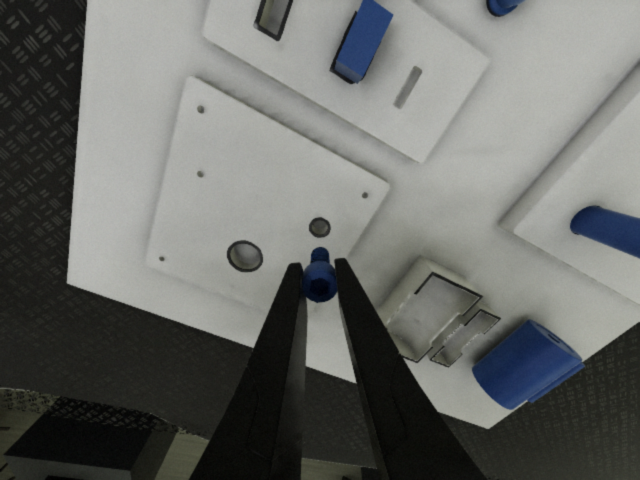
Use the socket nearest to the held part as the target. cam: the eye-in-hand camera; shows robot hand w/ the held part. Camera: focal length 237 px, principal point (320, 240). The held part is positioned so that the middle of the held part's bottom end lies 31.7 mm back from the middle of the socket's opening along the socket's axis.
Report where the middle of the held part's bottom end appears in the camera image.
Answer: (320, 254)
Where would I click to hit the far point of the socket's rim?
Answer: (319, 235)
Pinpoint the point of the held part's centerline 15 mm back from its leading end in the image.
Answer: (320, 269)
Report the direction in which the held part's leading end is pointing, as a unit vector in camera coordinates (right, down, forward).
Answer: [0.00, -0.34, 0.94]
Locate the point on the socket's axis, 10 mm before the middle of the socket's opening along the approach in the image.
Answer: (319, 234)
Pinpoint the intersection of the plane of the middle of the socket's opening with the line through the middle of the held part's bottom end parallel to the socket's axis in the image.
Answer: (320, 228)
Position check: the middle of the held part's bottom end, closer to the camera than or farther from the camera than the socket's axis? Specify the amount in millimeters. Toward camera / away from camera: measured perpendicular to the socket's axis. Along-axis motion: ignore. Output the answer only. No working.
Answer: 0 mm
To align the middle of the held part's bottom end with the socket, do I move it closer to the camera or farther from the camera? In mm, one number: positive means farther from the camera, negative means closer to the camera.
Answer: 0
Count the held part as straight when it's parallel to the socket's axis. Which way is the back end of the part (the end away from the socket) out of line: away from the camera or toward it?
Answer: Toward it
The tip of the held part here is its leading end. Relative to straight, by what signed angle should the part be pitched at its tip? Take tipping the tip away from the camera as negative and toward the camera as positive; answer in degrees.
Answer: +5°
